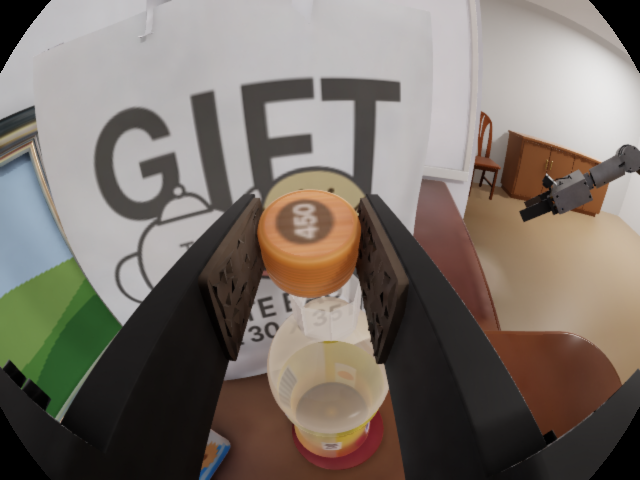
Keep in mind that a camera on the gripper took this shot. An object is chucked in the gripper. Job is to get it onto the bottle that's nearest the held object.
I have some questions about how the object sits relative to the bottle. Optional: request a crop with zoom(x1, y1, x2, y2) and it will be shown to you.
zoom(190, 150, 380, 340)
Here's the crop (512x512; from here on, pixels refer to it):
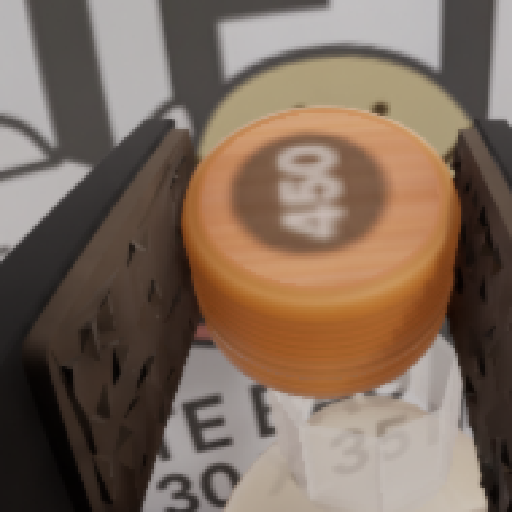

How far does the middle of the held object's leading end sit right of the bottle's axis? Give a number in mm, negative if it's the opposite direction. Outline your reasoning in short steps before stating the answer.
Bottom at (324, 289), bottle at (366, 370)
Gap along the axis ≈ 10.2 mm
Pushed straight on, it lands at (329, 347)
Its miss has a component of 34.6 px left
Scale that way ≈ 7.37 px/mm
Offset = 34.6 / 7.37 = 4.7 mm
So: -4.7

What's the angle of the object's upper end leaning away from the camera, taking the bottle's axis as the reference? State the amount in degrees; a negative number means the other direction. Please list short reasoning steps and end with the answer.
If it were straight, the object would be seen about 53° from end-on
It's seen about 35° from end-on
Its upper end leans 53 - 35 = 18° toward the camera, so its bottom points away from the camera
So: -18

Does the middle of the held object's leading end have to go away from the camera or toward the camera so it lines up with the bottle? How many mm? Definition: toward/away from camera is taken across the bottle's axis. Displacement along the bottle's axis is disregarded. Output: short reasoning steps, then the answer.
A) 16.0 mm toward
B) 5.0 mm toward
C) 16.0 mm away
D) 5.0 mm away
Bottom at (324, 289), bottle at (366, 370)
Gap along the axis ≈ 10.2 mm
Pushed straight on, it lands at (329, 347)
Its miss has a component of 24.9 px away from the camera
Scale that way ≈ 4.98 px/mm
Offset = 24.9 / 4.98 = 5.0 mm
So: B

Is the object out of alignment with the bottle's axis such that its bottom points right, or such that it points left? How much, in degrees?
left, 2°

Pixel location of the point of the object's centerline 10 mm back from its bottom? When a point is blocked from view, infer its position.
(322, 240)

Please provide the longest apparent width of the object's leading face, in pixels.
244 px

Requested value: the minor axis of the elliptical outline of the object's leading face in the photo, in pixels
201 px

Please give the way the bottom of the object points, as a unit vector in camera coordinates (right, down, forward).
[0.00, 0.63, 0.78]

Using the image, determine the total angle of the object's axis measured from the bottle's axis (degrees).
18°
